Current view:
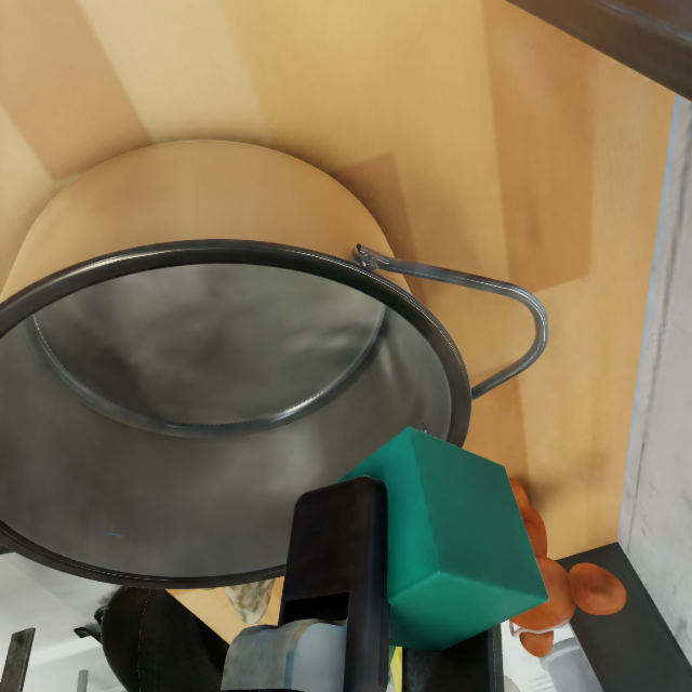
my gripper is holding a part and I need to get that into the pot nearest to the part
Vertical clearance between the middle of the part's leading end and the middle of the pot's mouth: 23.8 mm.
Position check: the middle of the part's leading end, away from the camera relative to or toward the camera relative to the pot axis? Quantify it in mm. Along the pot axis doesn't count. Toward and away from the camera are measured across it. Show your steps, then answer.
Leading end at (410, 480), pot at (225, 463)
Gap along the axis ≈ 23.8 mm
Pushed straight in, it lands at (385, 400)
Its miss has a component of 33.6 px toward the camera
Scale that way ≈ 2.58 px/mm
Offset = 33.6 / 2.58 = 13.0 mm
=> toward, 13.0 mm
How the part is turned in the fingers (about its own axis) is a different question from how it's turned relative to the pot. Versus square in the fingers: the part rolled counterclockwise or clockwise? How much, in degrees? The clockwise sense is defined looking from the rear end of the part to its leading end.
counterclockwise, 8°
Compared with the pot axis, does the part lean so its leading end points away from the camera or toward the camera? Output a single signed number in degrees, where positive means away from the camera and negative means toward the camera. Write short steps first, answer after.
Leading end at (410, 480)
20 mm back along its center line: (429, 570)
If it were straight, that would be at (437, 566)
The difference has a component of 3.1 px away from the camera
At about 2.49 px/mm, that's 3.1 / 2.49 = 1.2 mm
Its rear end leans asin(1.2 / 20) = 3° that way, so its leading end points toward the camera
=> -3
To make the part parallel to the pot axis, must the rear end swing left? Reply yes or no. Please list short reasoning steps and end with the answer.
Leading end at (410, 480)
20 mm back along its center line: (429, 570)
If it were straight, that would be at (437, 566)
The difference has a component of 7.9 px left
At about 5.15 px/mm, that's 7.9 / 5.15 = 1.5 mm
Its rear end leans asin(1.5 / 20) = 4° that way, so its leading end points right
=> no
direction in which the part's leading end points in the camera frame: [-0.11, -0.72, 0.69]
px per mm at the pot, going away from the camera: 2.5
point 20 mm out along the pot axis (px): (228, 533)
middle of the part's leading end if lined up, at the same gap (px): (229, 548)
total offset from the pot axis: 43.5 mm
